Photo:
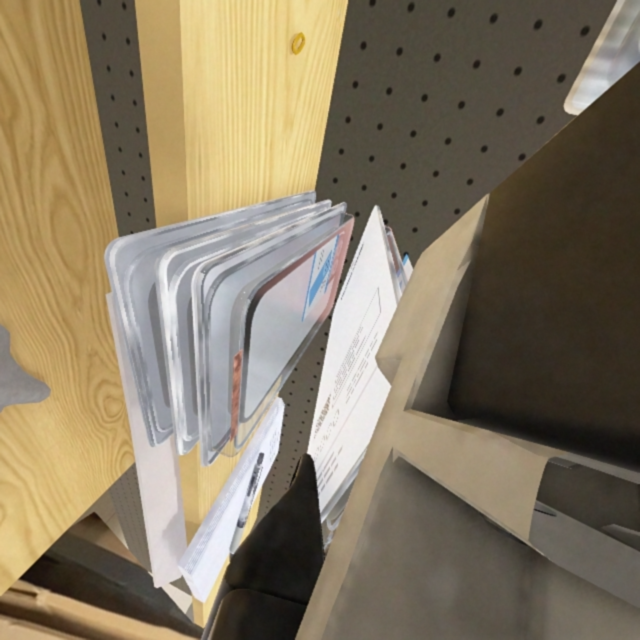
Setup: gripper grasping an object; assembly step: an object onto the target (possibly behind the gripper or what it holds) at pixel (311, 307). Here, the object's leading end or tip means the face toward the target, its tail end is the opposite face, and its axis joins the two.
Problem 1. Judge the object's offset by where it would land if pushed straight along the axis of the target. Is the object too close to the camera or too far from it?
Too close
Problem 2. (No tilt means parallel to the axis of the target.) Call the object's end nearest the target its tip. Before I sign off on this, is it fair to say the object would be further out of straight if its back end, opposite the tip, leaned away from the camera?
Yes
